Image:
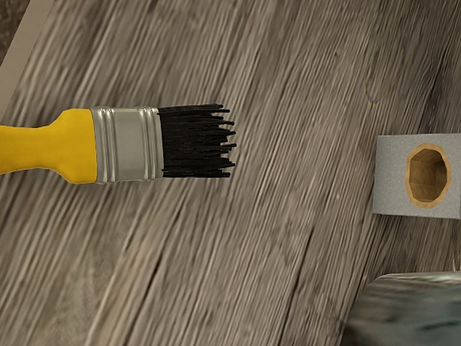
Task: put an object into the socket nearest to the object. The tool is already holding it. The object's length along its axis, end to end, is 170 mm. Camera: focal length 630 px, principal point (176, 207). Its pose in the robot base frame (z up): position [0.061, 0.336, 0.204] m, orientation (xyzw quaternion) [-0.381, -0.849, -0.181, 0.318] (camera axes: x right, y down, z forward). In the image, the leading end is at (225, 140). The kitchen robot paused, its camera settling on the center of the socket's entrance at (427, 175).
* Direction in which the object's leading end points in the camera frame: [0.85, -0.09, 0.51]
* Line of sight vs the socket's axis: 26°
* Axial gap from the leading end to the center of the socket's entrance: 172.9 mm
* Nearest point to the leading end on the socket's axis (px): (225, 141)
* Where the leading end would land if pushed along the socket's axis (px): (427, 174)
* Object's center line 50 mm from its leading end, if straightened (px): (124, 123)
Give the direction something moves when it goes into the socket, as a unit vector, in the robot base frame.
[-0.61, 0.79, 0.00]
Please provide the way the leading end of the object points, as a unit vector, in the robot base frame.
[-0.71, 0.68, 0.20]
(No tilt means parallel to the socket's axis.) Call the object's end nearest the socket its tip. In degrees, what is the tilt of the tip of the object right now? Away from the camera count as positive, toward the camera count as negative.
-10°
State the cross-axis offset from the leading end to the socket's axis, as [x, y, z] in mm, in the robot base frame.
[0.4, 0.3, 0.2]
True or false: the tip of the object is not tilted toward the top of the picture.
False
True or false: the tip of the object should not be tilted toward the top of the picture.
True
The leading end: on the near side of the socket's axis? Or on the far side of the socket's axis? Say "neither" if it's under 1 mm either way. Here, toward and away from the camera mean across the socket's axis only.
neither
